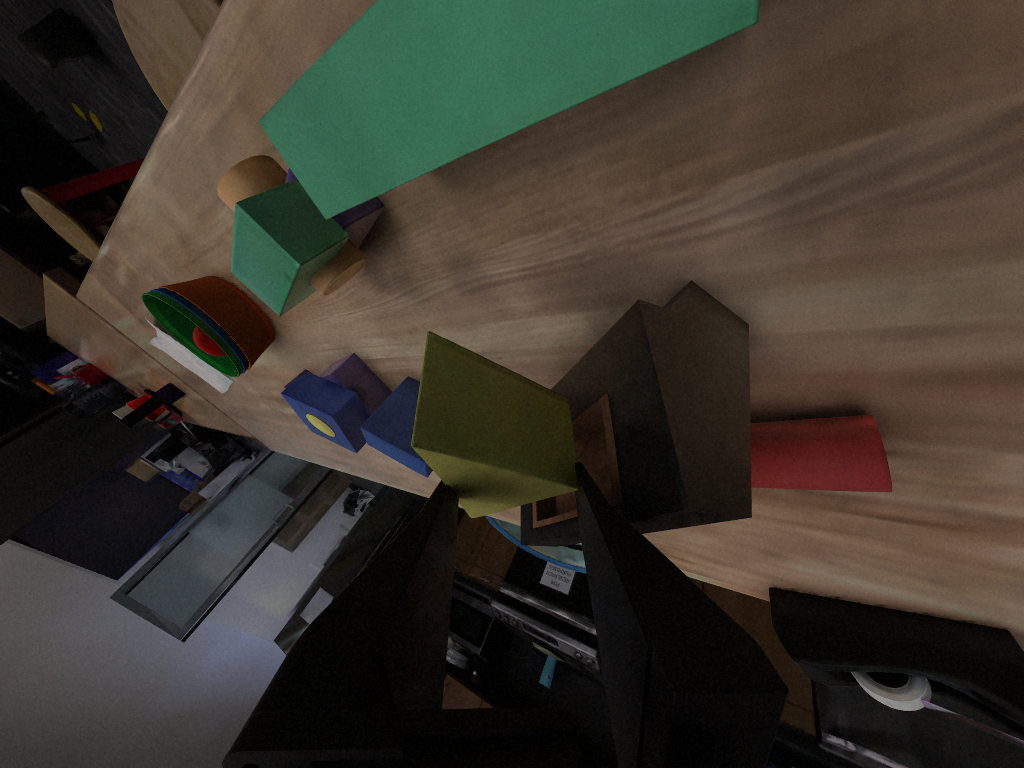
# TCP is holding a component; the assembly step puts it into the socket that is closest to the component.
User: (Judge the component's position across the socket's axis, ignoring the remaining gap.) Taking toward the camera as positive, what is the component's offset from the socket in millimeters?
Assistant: 3.3 mm

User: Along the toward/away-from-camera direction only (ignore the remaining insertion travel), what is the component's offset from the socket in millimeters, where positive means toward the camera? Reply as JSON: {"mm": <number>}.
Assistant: {"mm": 3.3}

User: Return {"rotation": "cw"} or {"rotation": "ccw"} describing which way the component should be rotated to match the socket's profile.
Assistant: {"rotation": "cw"}

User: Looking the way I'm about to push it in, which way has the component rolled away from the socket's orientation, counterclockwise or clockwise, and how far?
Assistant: Counterclockwise, 3°.

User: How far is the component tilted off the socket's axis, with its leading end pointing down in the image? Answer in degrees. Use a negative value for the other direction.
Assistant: 5

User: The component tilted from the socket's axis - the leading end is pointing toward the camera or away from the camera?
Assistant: Away

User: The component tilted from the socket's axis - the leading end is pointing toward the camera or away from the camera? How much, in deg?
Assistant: Away, 20 degrees
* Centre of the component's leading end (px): [518, 463]
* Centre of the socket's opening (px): [565, 469]
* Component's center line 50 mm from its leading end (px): [426, 439]
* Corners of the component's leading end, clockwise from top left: [475, 447], [570, 399], [583, 489], [473, 519]
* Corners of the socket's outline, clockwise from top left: [535, 453], [601, 404], [613, 497], [536, 522]
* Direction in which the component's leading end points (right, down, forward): [0.75, 0.33, 0.57]
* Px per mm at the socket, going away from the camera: 0.9
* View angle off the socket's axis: 62 degrees
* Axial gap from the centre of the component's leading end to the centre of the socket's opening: 27.7 mm
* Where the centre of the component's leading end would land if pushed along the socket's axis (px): [568, 470]
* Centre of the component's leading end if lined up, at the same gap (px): [515, 463]
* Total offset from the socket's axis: 3.3 mm
